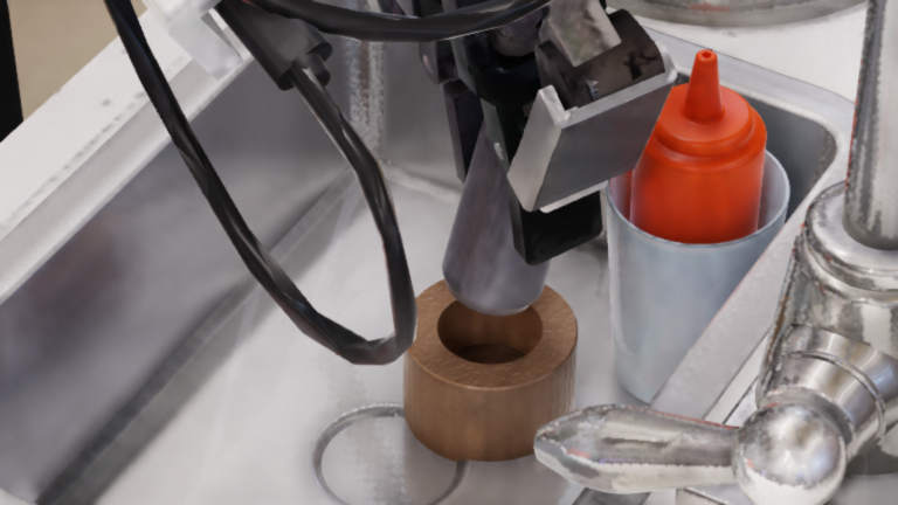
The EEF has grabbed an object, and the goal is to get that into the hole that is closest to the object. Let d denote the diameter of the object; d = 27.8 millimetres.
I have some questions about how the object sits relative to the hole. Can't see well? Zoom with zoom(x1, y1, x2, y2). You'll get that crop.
zoom(370, 150, 600, 380)
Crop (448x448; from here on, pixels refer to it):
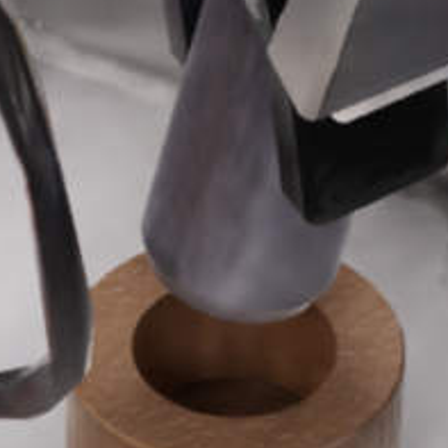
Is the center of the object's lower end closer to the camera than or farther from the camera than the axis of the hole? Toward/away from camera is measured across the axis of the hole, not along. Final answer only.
Farther
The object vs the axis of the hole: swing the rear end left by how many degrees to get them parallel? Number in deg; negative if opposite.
+13
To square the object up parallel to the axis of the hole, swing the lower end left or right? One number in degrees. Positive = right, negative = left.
+13
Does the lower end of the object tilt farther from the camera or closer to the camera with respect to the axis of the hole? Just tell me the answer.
Closer
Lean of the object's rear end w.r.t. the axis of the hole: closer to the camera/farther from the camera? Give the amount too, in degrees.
Farther, 4 degrees
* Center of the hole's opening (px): [234, 346]
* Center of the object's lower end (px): [232, 268]
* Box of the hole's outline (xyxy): [131, 277, 337, 417]
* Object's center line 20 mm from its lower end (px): [266, 154]
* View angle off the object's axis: 53 degrees
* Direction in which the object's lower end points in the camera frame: [-0.22, 0.78, 0.59]
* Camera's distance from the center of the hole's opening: 79.7 cm
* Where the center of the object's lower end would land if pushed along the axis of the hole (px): [231, 325]
